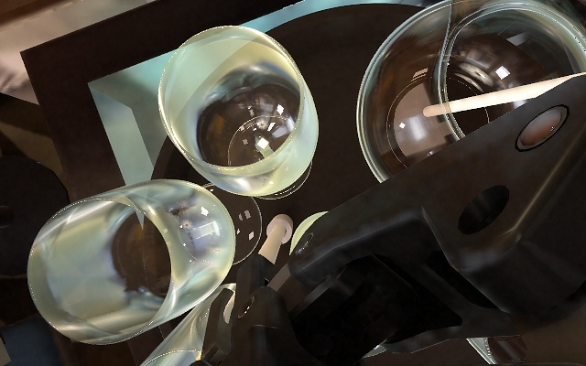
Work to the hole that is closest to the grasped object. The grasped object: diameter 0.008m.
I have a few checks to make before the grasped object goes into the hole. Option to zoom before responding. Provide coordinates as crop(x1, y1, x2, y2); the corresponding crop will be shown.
crop(230, 180, 330, 280)
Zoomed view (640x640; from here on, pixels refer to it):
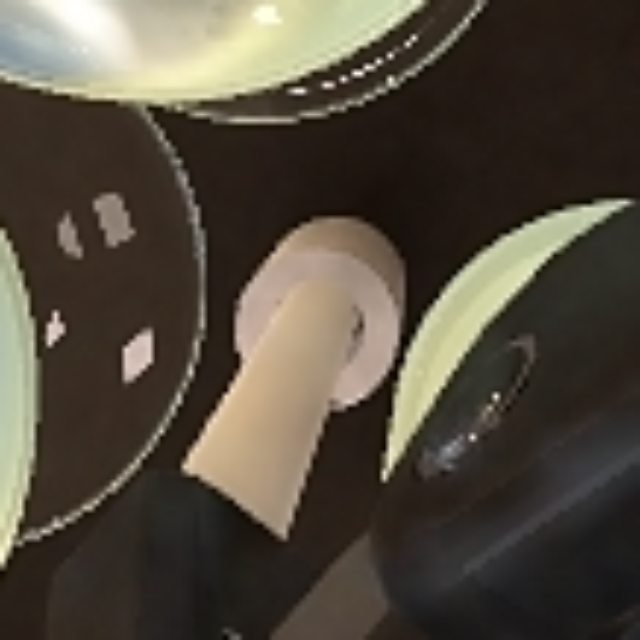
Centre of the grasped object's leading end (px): (319, 317)
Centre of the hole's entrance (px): (317, 329)
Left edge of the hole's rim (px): (270, 329)
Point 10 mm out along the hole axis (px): (313, 338)
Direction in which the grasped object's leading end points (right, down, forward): [0.02, -0.01, 1.00]
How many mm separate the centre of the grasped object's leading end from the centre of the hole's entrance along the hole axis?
Unclear from nearly end-on: probably 0 to 8 mm. A look from the side would help.
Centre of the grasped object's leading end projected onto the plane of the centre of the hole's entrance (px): (320, 313)
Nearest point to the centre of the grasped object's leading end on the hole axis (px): (316, 332)
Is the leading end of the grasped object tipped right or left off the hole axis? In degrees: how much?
1° right
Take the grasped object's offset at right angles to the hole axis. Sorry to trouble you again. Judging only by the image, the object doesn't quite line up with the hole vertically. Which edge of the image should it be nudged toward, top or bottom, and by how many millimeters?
Bottom, 1.6 mm
